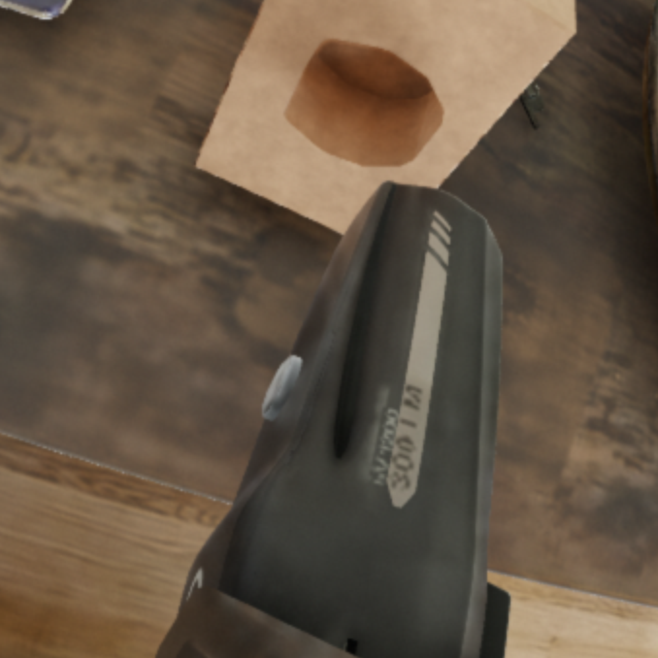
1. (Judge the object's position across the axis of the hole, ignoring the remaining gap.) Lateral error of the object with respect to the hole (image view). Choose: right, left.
Right

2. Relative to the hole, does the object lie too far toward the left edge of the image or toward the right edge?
It lies too far toward the right edge.

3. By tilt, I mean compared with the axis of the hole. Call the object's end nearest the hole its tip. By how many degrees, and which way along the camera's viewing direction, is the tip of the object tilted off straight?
6.4° away from the camera

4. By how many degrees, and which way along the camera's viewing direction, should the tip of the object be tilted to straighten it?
6.4° toward the camera

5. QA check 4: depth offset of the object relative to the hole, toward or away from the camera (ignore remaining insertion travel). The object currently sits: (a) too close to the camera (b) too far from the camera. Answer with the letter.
b

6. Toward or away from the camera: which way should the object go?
Toward the camera

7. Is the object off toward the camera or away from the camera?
away from the camera
